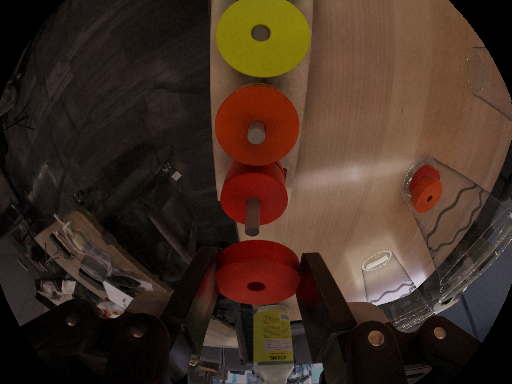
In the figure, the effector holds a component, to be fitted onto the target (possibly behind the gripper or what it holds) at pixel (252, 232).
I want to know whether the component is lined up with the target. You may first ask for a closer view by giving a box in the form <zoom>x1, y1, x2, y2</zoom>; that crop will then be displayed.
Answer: <zoom>200, 200, 340, 340</zoom>
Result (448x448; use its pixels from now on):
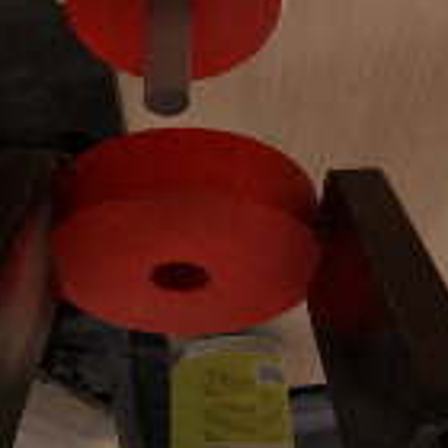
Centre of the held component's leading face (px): [185, 216]
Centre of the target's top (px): [166, 103]
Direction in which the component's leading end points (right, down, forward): [0.03, -0.51, 0.86]
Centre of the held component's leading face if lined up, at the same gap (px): [163, 181]
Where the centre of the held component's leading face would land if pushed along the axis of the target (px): [186, 141]
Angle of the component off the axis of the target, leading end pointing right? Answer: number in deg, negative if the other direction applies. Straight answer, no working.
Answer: 0.8
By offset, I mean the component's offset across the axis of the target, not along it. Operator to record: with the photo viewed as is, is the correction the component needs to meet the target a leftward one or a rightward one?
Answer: Leftward
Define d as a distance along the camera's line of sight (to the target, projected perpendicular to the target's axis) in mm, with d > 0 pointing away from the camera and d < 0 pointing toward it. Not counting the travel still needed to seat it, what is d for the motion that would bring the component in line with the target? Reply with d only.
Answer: -8.7
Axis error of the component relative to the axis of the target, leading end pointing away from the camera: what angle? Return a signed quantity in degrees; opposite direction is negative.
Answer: 5.3
